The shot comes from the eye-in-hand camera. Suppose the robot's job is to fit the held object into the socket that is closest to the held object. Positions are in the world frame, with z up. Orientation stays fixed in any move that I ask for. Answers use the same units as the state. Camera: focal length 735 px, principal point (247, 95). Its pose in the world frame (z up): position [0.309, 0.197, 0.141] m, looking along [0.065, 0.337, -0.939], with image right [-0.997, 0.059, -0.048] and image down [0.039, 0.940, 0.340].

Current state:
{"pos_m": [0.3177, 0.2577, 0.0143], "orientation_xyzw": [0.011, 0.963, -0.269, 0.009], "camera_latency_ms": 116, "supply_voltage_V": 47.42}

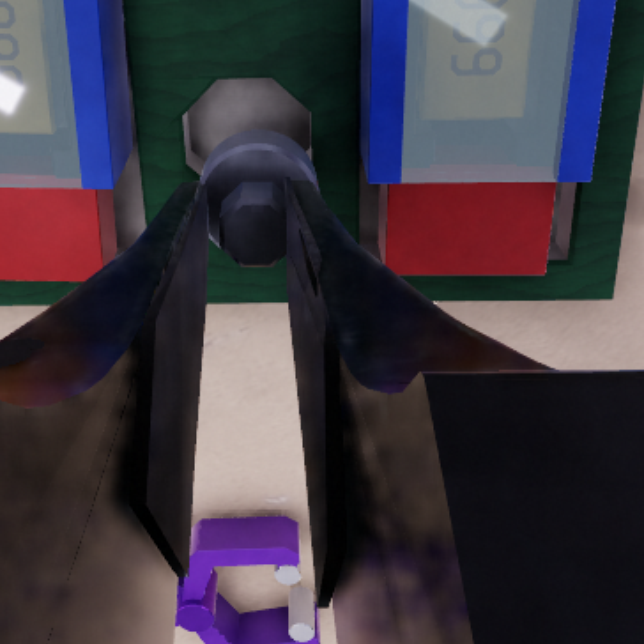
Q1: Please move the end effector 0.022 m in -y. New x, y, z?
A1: [0.3177, 0.2357, 0.0143]
